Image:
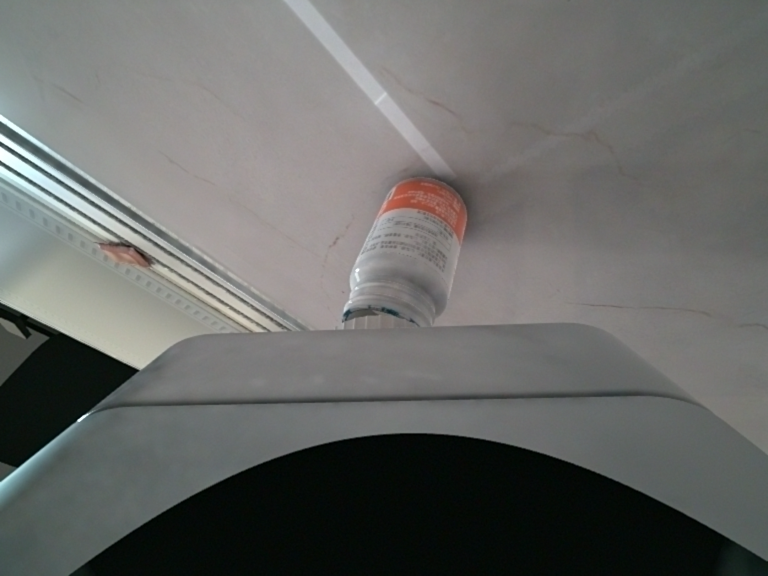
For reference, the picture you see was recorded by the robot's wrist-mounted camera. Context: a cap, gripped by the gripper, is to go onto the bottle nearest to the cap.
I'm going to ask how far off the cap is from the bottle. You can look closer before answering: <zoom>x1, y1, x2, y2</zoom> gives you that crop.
<zoom>290, 210, 470, 390</zoom>
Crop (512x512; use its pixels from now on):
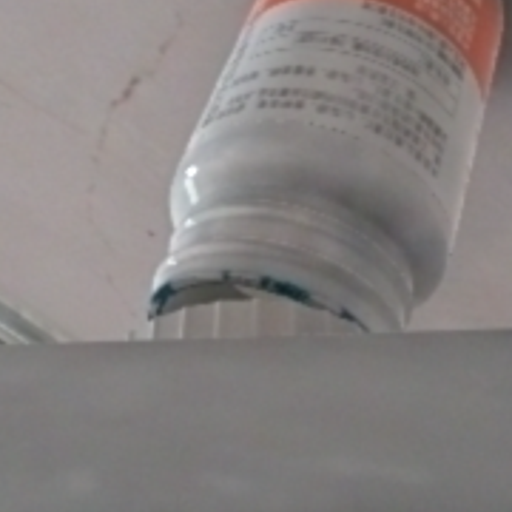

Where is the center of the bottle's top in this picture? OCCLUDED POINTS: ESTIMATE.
(265, 352)

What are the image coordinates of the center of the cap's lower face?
(252, 398)

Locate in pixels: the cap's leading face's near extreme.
(278, 298)

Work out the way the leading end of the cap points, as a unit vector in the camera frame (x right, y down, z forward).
[0.01, -0.71, 0.70]

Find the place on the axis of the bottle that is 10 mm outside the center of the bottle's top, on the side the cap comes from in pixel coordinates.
(243, 415)

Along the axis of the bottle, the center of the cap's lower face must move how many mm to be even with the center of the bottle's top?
8 mm

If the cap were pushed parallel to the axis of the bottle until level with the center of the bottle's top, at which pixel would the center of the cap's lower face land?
(269, 348)

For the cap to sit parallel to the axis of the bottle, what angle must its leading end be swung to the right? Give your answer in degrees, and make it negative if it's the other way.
+15

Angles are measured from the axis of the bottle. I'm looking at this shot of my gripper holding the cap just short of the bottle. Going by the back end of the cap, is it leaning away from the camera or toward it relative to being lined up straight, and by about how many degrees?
Toward the camera, 11°

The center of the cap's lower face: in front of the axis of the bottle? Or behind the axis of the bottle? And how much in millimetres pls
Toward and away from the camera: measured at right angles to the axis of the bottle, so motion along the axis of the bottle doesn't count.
in front, 2 mm
